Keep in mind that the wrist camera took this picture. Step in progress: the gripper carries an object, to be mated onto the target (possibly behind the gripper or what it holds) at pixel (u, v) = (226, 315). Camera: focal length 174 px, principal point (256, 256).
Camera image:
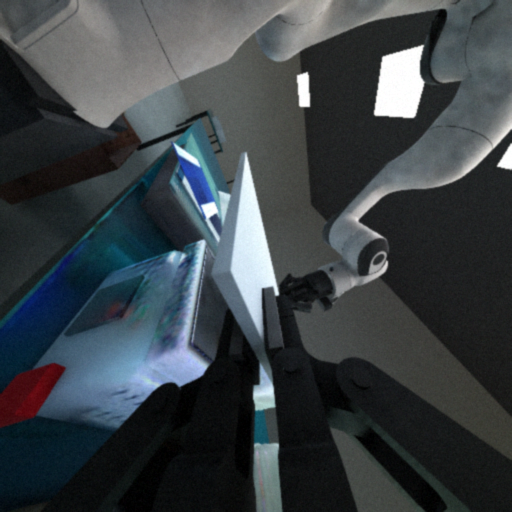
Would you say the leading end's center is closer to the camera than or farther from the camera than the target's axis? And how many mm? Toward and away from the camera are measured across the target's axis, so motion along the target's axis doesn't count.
Unclear from this view: probably between 11.0 mm closer and 3.0 mm farther. A closer look or another angle would help.
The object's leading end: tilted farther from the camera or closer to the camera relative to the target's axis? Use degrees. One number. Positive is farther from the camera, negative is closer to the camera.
2
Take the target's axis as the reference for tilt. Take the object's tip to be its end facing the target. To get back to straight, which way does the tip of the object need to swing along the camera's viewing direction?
Toward the camera
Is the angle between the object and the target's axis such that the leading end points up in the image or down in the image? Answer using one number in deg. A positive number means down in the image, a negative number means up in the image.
-8
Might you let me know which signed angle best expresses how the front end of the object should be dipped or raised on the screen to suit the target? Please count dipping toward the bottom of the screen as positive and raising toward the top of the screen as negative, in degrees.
+8°
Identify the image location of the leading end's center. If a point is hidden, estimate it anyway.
(268, 292)
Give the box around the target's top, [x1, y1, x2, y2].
[183, 239, 251, 404]
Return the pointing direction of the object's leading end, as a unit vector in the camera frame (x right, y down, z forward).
[-0.97, 0.19, 0.12]
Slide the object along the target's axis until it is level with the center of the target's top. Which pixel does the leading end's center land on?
(222, 307)
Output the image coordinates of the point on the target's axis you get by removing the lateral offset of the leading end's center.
(271, 301)
